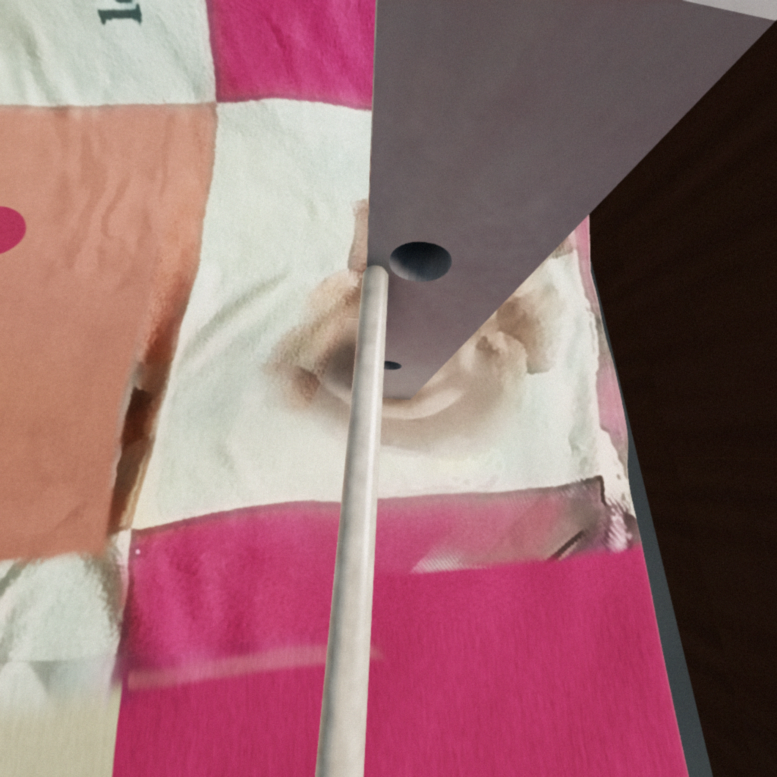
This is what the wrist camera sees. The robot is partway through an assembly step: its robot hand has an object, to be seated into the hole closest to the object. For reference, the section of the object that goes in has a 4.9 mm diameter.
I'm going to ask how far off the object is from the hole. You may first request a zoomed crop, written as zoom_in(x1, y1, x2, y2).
zoom_in(260, 200, 480, 420)
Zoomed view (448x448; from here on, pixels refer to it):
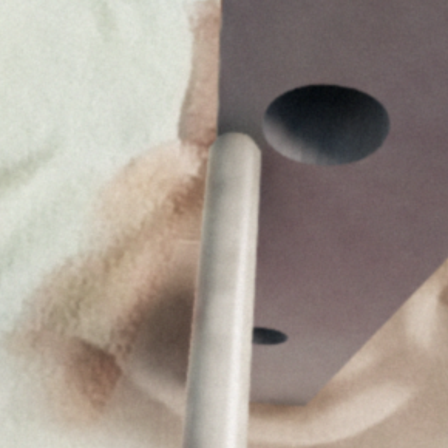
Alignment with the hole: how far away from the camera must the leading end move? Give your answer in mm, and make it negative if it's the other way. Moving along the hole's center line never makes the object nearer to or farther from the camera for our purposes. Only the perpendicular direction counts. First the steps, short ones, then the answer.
Leading end at (235, 144), hole at (325, 129)
Gap along the axis ≈ 0.2 mm
Pushed straight in, it lands at (235, 142)
Its miss has a component of 21.4 px away from the camera
Scale that way ≈ 7.22 px/mm
Offset = 21.4 / 7.22 = 3.0 mm
Answer: -3.0
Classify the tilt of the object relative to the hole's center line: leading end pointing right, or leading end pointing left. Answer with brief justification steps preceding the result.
Leading end at (235, 144)
20 mm back along its center line: (219, 364)
If it were straight, that would be at (212, 362)
The difference has a component of 7.4 px right
At about 12.32 px/mm, that's 7.4 / 12.32 = 0.6 mm
Its rear end leans asin(0.6 / 20) = 2° that way, so its leading end points left
Answer: left
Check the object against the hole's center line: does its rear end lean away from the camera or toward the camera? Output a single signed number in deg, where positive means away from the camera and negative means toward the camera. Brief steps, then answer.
Leading end at (235, 144)
20 mm back along its center line: (219, 364)
If it were straight, that would be at (212, 362)
The difference has a component of 0.7 px away from the camera
At about 3.11 px/mm, that's 0.7 / 3.11 = 0.2 mm
Its rear end leans asin(0.2 / 20) = 1° that way, so its leading end points toward the camera
Answer: 1
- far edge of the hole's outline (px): (317, 165)
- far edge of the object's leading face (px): (236, 159)
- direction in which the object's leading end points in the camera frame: [0.06, -0.98, 0.21]
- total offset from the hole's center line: 8.1 mm
